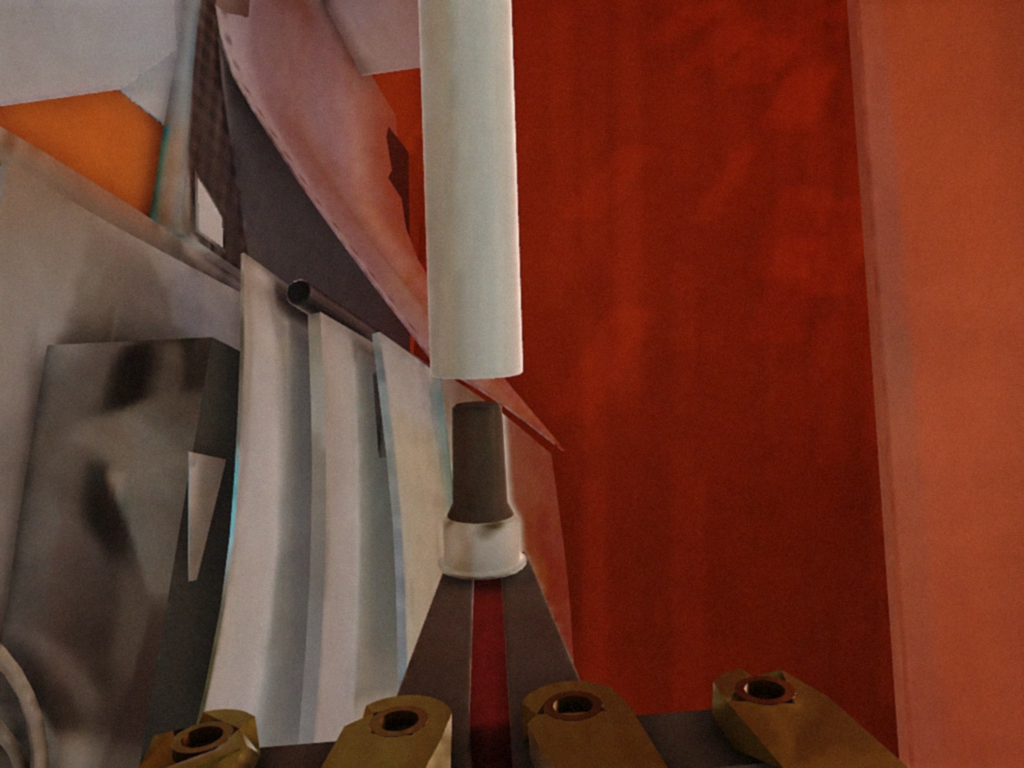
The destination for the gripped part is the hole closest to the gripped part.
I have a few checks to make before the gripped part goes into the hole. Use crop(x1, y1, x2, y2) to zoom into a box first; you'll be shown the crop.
crop(290, 270, 610, 590)
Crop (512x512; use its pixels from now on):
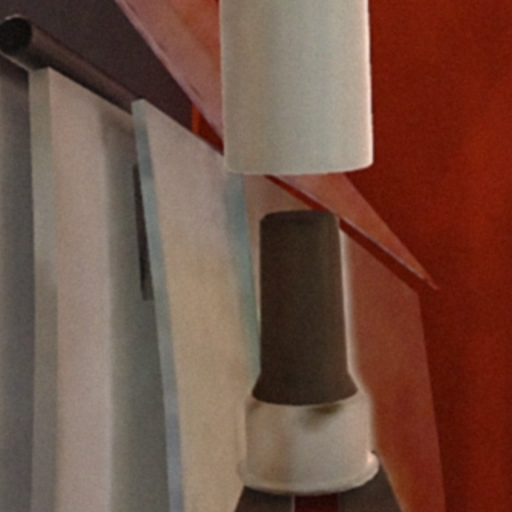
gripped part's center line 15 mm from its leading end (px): (303, 356)
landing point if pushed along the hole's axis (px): (296, 163)
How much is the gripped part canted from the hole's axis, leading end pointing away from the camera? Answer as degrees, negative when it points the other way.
0
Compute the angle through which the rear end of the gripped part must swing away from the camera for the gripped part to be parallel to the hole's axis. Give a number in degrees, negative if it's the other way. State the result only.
0
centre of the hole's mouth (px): (298, 165)
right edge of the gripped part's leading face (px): (339, 213)
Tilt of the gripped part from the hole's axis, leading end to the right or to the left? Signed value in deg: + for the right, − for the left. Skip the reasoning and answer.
0
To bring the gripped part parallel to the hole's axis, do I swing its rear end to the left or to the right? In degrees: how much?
0 deg
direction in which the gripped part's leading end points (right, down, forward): [-0.03, -0.99, -0.12]
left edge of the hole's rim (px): (234, 168)
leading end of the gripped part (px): (298, 214)
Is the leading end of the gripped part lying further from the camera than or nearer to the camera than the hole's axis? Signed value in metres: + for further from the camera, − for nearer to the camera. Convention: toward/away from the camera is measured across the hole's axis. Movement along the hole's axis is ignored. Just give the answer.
0.0018
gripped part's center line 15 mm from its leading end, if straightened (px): (304, 356)
